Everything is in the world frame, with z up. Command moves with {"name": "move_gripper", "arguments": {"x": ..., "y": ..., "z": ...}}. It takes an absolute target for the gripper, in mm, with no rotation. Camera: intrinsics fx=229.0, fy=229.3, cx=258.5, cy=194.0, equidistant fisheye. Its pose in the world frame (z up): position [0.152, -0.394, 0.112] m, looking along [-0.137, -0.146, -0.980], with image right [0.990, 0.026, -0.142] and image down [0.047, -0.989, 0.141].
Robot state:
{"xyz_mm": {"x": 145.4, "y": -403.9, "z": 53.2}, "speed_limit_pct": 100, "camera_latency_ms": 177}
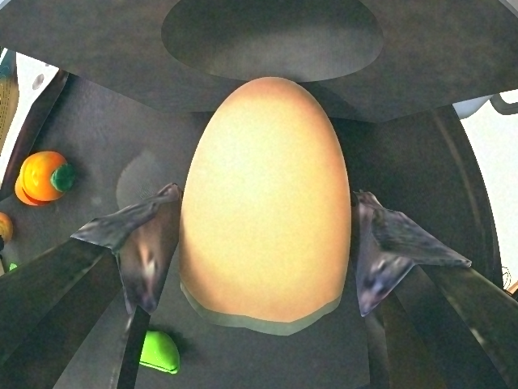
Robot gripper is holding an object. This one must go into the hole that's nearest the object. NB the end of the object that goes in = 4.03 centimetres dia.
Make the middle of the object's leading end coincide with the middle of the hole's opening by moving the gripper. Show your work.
Now at {"x": 145.4, "y": -403.9, "z": 53.2}
Move by {"x": 0.5, "y": 2.8, "z": 11.0}
x: 145.4 + 0.5 = 145.9
y: -403.9 + 2.8 = -401.1
z: 53.2 + 11.0 = 64.2
=> {"name": "move_gripper", "arguments": {"x": 145.9, "y": -401.1, "z": 64.2}}

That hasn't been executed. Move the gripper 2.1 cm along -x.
{"name": "move_gripper", "arguments": {"x": 124.4, "y": -403.9, "z": 53.2}}
